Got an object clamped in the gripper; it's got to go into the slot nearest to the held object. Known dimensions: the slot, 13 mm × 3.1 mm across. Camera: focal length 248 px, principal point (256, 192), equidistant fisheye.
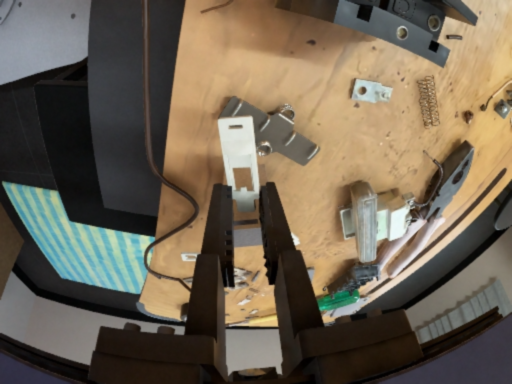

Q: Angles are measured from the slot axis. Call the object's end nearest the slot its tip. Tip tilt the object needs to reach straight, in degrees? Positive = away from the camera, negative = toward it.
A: +15°

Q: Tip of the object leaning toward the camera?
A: Yes

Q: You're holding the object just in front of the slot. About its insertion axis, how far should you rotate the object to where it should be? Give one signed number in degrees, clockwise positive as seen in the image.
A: -12°

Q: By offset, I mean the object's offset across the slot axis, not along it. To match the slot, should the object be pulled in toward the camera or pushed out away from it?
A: Pushed out

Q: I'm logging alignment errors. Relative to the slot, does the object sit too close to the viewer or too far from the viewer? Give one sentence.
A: It sits too close to the viewer.

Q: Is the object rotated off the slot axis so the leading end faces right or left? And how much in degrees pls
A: 0 degrees

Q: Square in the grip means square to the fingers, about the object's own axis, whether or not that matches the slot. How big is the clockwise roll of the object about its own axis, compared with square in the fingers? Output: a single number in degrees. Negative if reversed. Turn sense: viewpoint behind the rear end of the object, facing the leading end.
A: 13
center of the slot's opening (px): (245, 222)
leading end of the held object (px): (246, 210)
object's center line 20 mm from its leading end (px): (240, 166)
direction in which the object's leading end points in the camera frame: [0.09, 0.86, 0.50]
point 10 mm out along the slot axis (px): (243, 209)
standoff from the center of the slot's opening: 19.8 mm
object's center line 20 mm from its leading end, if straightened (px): (242, 173)
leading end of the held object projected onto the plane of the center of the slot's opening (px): (250, 237)
